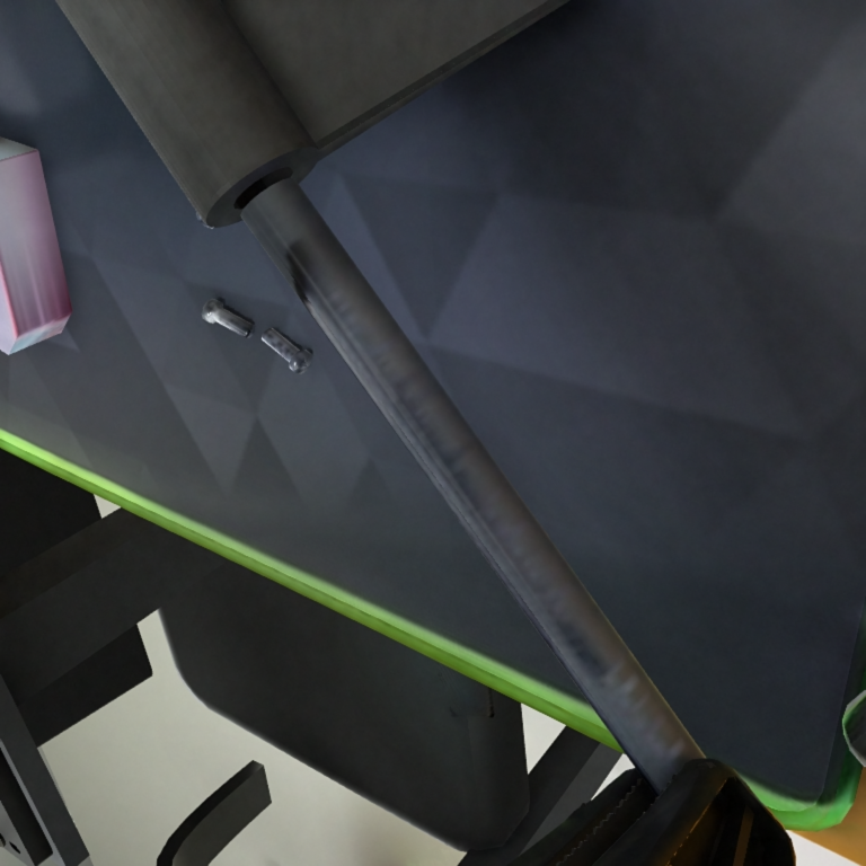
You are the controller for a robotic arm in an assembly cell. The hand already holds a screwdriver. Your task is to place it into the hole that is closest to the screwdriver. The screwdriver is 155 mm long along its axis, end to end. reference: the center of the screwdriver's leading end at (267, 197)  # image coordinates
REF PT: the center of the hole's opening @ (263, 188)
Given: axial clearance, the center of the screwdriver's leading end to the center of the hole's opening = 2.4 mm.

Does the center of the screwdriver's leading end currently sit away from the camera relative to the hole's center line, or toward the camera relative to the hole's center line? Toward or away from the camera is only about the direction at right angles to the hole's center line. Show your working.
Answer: Leading end at (267, 197), hole at (263, 188)
Gap along the axis ≈ 2.4 mm
Pushed straight in, it lands at (255, 179)
Its miss has a component of 12.2 px toward the camera
Scale that way ≈ 2.61 px/mm
Offset = 12.2 / 2.61 = 4.7 mm
So: toward
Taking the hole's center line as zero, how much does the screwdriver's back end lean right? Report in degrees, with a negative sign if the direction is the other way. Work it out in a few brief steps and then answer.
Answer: Leading end at (267, 197)
50 mm back along its center line: (533, 568)
If it were straight, that would be at (520, 578)
The difference has a component of 16.1 px right
At about 9.01 px/mm, that's 16.1 / 9.01 = 1.8 mm
Its back end leans asin(1.8 / 50) = 2° that way, so its leading end points left
So: 2
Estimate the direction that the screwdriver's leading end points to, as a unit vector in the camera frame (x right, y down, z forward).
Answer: [-0.58, -0.81, -0.05]
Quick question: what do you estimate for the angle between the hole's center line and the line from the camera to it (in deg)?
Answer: 74 degrees
